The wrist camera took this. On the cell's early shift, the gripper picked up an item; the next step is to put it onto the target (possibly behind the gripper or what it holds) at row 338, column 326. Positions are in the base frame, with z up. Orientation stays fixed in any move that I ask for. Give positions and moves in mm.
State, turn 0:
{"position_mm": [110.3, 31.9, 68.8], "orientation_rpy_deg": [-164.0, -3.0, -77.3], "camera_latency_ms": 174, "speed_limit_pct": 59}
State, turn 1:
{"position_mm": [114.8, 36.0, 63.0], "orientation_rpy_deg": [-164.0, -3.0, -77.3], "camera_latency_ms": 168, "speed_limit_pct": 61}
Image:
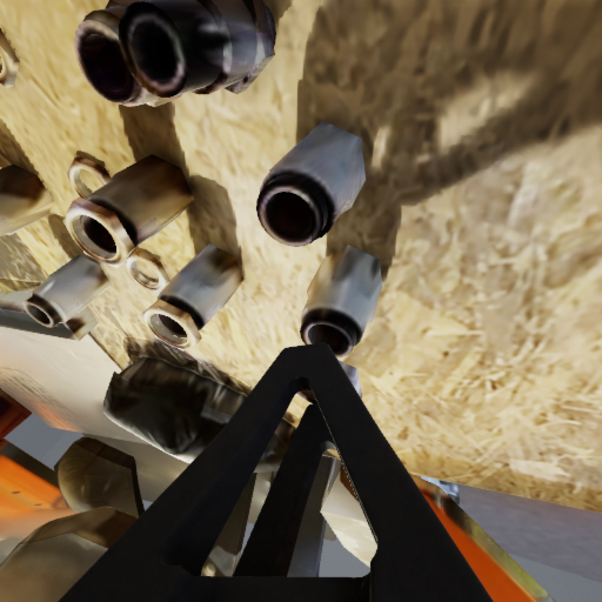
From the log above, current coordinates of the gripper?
[114.8, 36.0, 63.0]
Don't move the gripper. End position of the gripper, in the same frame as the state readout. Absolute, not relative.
[114.8, 36.0, 63.0]
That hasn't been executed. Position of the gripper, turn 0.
[110.3, 31.9, 68.8]
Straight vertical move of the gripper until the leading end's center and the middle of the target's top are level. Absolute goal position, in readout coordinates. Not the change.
[114.8, 36.0, 44.8]
